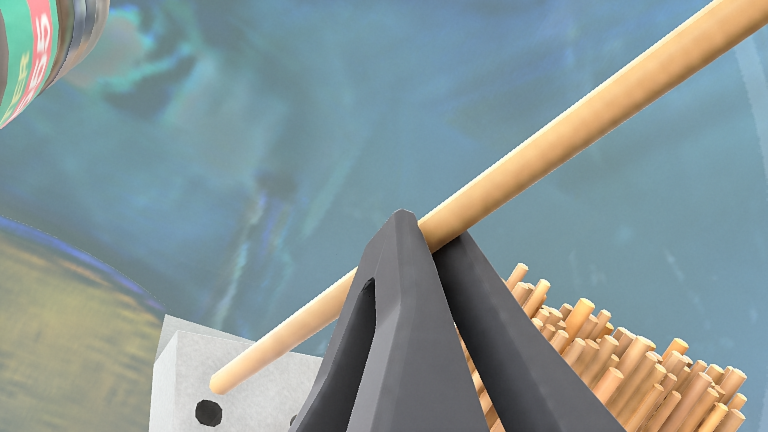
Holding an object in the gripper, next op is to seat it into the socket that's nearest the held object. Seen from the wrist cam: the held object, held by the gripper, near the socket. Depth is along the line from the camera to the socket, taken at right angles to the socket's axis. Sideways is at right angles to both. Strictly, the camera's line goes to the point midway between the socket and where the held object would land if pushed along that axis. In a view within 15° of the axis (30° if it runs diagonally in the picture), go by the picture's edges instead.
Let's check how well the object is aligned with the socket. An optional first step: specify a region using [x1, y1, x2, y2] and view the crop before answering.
[140, 302, 270, 432]
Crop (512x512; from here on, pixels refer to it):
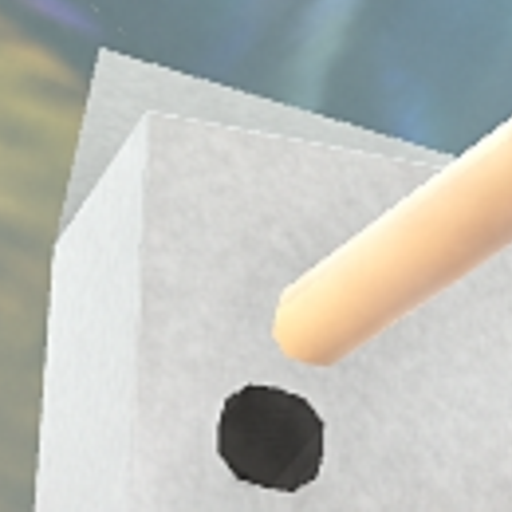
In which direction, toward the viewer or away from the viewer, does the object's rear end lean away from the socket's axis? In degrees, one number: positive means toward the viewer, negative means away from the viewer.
16
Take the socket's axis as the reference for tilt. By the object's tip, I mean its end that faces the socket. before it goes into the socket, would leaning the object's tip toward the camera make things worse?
no
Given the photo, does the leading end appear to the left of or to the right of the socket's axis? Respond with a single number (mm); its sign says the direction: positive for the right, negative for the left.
-3.3
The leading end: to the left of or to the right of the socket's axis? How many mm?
left, 3.3 mm
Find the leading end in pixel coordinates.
(313,324)
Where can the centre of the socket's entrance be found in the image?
(271,437)
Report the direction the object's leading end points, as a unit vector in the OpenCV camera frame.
[-0.46, 0.38, 0.80]
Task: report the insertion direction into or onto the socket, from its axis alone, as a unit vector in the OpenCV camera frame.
[-0.51, 0.61, 0.61]
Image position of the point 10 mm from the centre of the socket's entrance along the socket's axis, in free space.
(316,384)
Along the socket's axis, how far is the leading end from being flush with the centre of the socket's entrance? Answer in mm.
16.5 mm
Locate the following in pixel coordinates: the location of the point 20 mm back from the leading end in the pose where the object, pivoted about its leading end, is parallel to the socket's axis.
(410,204)
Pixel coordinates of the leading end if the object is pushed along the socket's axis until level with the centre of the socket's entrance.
(240,415)
